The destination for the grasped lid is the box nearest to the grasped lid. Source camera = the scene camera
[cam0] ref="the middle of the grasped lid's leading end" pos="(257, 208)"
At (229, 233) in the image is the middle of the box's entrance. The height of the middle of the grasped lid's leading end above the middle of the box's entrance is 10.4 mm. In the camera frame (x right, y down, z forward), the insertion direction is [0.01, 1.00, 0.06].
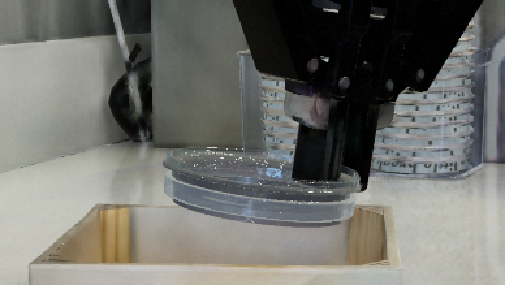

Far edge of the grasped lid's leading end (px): (256, 195)
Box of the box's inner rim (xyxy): [40, 205, 389, 269]
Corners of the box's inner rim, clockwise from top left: (40, 263), (105, 205), (384, 208), (389, 269)
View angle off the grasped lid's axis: 81°
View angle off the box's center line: 79°
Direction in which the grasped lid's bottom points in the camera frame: [-0.12, 0.99, 0.06]
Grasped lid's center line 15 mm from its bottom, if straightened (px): (257, 171)
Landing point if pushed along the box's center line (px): (257, 234)
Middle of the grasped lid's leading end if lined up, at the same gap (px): (229, 207)
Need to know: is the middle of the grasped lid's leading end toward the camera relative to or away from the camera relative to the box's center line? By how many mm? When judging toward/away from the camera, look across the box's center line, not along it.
Can't tell exactly from this view: somewhere between 7.0 mm toward and 5.0 mm away. I'd look again from closer, or from another side.
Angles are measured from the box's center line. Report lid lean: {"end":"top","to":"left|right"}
{"end":"top","to":"right"}
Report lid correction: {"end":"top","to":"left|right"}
{"end":"top","to":"left"}
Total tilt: 7°
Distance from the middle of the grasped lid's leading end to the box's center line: 11.5 mm
